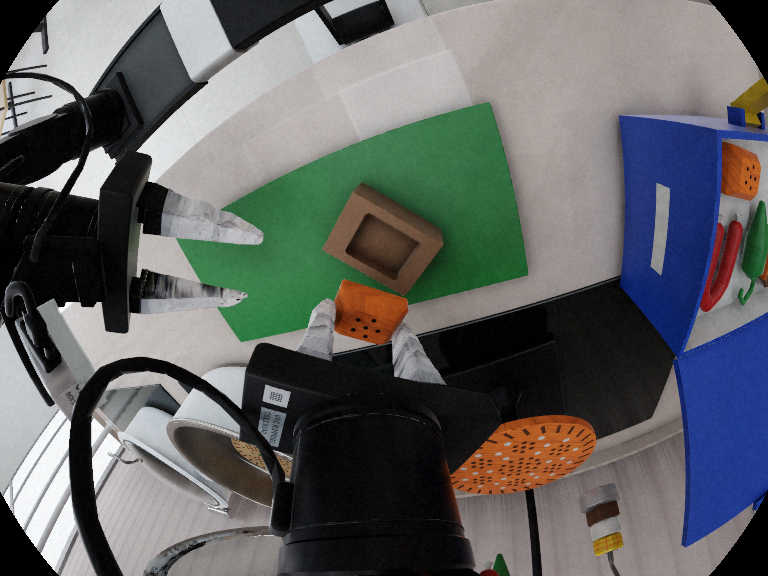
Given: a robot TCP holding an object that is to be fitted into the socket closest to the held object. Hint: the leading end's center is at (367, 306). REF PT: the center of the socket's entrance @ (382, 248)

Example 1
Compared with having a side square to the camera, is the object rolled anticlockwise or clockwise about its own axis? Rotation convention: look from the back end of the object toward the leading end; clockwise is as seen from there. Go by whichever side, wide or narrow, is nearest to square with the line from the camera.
Clockwise
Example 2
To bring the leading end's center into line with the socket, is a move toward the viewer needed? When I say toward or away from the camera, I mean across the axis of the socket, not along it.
Yes
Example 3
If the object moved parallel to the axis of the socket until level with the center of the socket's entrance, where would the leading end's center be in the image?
(375, 278)
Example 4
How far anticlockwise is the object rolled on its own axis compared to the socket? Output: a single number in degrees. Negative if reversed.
7
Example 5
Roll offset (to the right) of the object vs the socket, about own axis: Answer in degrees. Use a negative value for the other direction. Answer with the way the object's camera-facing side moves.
-7
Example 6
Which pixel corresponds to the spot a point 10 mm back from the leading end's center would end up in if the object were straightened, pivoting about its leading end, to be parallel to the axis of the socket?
(364, 315)
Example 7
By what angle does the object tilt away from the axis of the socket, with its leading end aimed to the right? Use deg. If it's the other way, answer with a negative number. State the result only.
-9
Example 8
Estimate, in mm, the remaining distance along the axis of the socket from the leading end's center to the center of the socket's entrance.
37 mm
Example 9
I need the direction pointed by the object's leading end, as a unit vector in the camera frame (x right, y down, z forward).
[0.00, -0.63, 0.78]
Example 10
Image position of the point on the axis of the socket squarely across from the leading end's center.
(373, 272)
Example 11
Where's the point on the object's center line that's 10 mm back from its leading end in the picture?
(366, 317)
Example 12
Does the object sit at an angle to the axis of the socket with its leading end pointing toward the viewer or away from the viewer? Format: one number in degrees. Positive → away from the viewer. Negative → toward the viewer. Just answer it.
-5
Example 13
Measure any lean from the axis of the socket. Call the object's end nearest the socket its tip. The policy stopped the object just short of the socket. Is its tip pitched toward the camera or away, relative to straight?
Its tip is pitched toward the camera.
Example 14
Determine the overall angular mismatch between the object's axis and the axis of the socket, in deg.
10°
